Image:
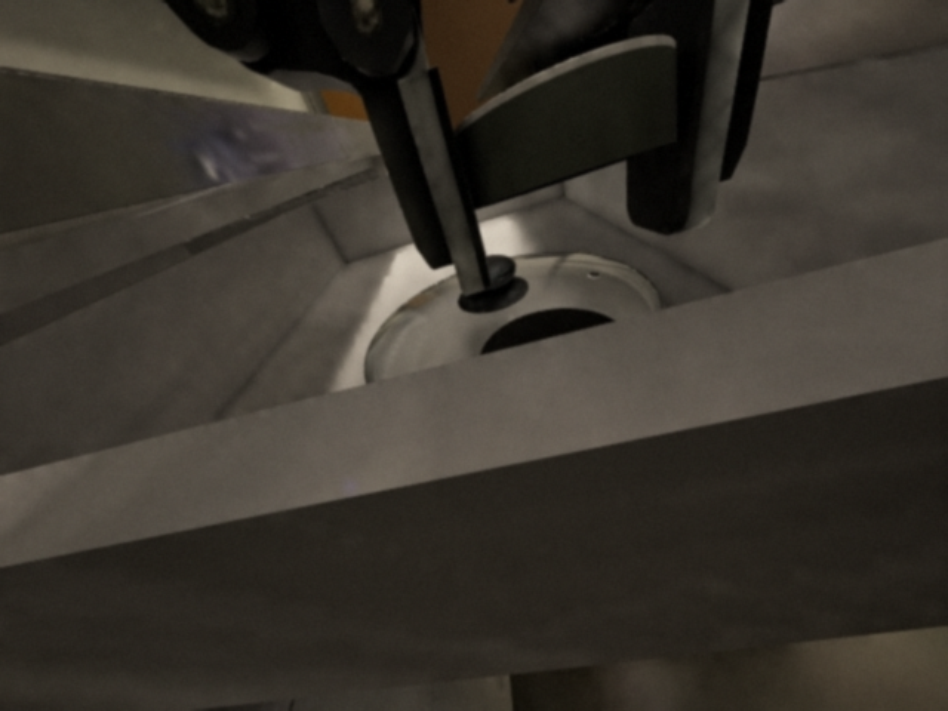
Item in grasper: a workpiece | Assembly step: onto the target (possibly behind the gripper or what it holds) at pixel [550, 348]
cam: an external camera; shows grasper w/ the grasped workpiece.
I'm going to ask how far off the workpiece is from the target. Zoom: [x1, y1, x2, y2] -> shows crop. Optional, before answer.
[380, 30, 810, 460]
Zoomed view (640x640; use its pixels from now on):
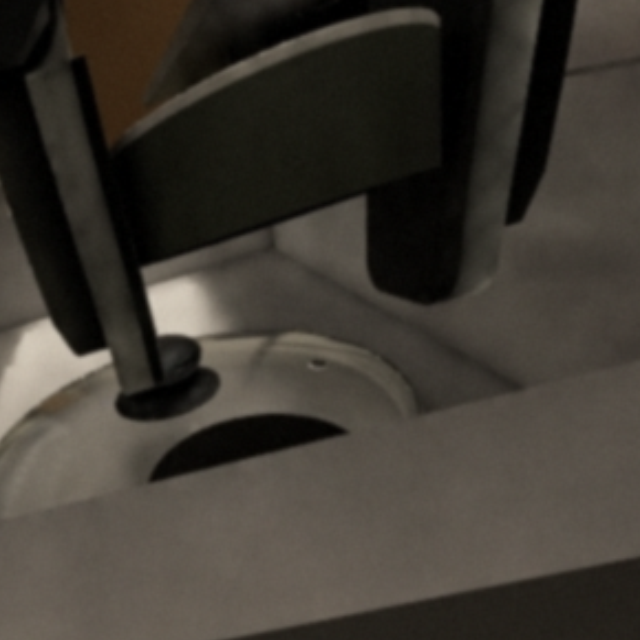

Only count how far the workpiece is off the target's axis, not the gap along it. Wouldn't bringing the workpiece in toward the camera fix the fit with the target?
Yes

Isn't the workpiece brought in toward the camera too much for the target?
No

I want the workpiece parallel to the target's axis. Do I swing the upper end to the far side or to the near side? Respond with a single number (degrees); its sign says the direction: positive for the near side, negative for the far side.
12

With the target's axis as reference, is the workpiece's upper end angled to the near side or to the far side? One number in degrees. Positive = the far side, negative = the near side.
12

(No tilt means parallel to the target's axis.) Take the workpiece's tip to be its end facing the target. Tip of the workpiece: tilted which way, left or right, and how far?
3° to the right
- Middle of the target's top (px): [252, 472]
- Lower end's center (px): [266, 225]
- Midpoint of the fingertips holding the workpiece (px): [280, 344]
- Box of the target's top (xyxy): [145, 413, 377, 557]
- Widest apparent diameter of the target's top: 233 px
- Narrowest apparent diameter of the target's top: 143 px
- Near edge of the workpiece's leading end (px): [272, 219]
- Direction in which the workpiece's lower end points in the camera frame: [0.28, 0.86, 0.41]

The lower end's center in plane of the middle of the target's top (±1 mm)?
No
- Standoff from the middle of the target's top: 38 mm
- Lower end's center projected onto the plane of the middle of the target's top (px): [284, 443]
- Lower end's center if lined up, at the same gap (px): [220, 250]
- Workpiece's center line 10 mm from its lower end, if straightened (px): [259, 138]
